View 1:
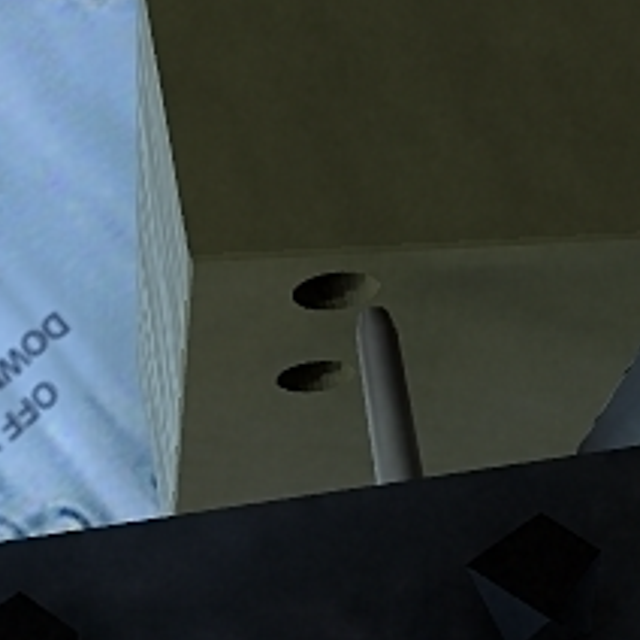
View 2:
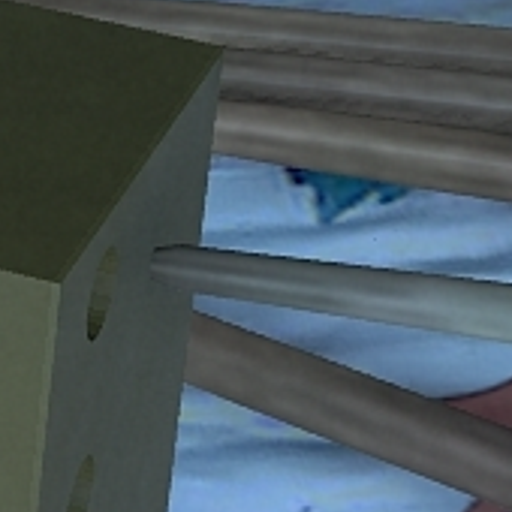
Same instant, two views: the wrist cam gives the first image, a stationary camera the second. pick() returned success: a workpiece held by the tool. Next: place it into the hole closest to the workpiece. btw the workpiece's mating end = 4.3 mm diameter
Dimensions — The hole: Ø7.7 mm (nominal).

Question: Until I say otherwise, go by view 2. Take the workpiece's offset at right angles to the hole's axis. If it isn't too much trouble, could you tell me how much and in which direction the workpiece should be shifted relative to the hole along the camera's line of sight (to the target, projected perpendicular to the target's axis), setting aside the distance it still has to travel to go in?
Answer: 1.2 mm toward the camera
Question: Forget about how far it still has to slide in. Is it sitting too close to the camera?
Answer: No
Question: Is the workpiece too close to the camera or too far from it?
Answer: Too far
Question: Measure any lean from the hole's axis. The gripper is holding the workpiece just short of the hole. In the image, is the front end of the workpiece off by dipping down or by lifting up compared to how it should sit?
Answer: down
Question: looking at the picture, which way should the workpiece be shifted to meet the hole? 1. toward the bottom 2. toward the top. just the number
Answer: 1
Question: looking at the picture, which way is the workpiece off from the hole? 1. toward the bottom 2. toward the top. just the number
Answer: 2
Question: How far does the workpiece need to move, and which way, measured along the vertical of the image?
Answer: 3.2 mm toward the bottom
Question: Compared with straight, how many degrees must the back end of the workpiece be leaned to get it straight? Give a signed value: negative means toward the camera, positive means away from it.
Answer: +5°
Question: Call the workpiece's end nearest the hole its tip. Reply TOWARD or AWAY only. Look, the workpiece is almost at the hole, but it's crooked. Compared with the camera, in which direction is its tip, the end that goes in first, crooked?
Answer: AWAY
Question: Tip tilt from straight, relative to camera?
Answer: 5° away from the camera.
